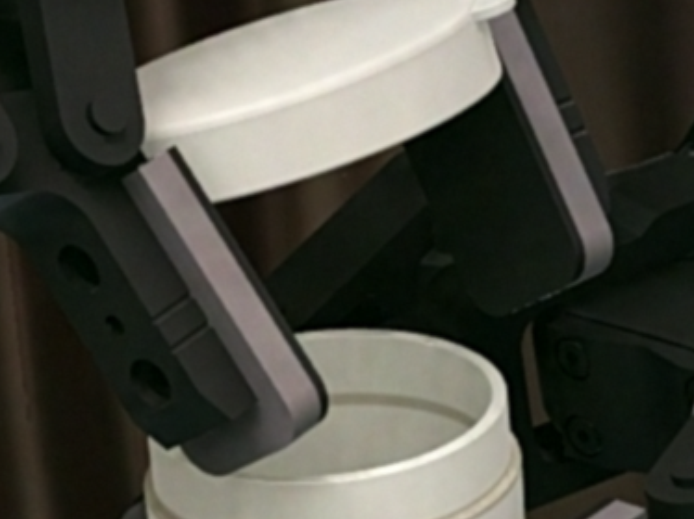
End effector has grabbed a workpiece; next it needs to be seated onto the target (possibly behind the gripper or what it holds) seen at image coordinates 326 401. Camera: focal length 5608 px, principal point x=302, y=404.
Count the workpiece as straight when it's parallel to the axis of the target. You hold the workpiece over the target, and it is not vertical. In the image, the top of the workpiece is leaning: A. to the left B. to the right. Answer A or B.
A
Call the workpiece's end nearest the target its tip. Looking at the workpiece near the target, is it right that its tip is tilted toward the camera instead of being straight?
Yes
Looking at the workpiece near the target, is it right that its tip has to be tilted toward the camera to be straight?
No
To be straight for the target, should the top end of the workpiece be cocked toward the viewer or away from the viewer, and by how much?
Toward the viewer, 10°
